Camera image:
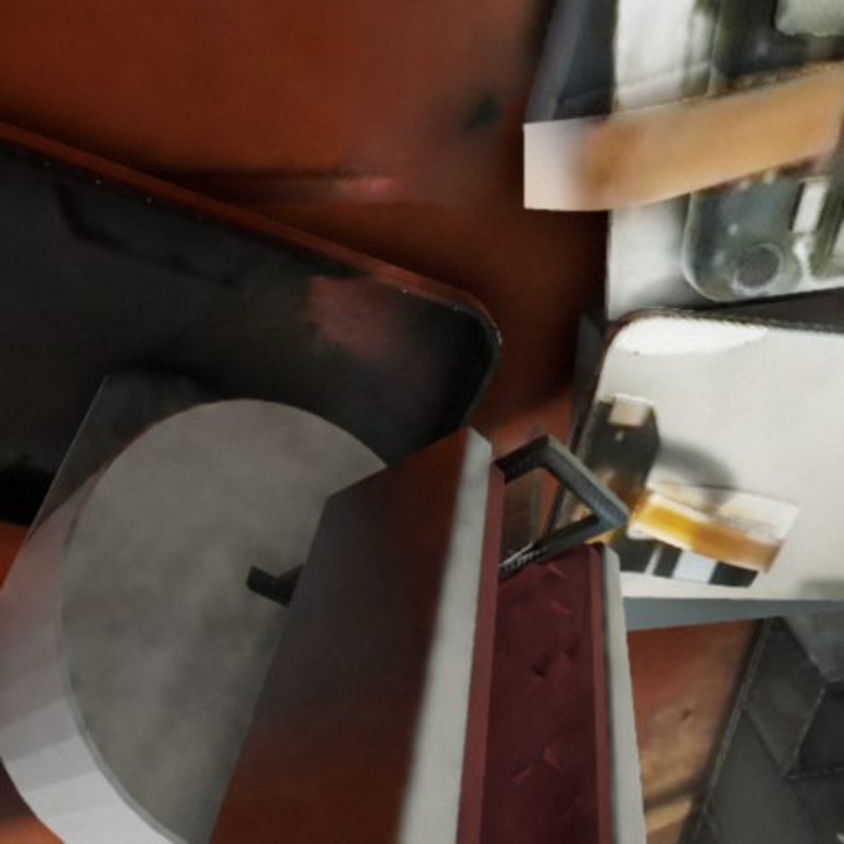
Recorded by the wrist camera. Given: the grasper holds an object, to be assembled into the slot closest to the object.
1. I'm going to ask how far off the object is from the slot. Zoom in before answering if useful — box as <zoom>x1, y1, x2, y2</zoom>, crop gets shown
<zoom>120, 330, 610, 820</zoom>
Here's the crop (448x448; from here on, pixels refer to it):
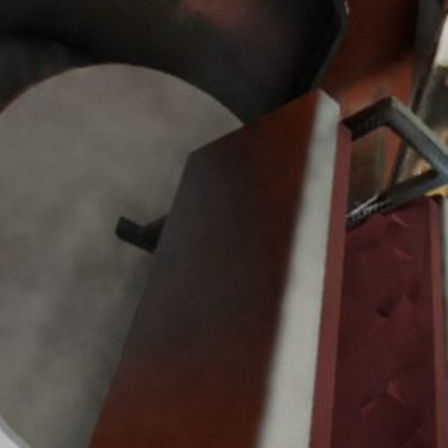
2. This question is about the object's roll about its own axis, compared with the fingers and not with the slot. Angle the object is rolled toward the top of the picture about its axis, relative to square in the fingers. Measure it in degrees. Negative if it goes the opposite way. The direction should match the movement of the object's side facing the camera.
0
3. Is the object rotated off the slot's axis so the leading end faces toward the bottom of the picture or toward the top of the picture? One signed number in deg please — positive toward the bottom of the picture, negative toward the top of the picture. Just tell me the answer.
1
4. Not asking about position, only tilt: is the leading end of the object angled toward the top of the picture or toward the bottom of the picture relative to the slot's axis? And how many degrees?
Down, 1°
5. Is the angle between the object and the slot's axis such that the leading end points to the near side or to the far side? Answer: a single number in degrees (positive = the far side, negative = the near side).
-7
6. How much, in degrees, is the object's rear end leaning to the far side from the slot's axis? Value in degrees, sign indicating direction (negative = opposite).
7
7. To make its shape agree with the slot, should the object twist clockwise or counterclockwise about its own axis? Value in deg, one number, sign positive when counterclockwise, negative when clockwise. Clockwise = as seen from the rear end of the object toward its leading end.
1
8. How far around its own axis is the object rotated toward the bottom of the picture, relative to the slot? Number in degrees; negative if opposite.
-1
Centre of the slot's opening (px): (165, 249)
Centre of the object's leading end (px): (177, 258)
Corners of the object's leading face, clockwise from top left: (137, 229), (216, 275), (215, 284), (134, 238)
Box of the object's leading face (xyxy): [134, 229, 216, 284]
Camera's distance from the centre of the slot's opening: 10.3 cm
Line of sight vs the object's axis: 45°
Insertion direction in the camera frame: [-0.67, 0.42, 0.62]
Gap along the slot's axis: 2.2 mm
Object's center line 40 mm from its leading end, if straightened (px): (382, 167)
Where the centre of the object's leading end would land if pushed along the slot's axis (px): (169, 261)
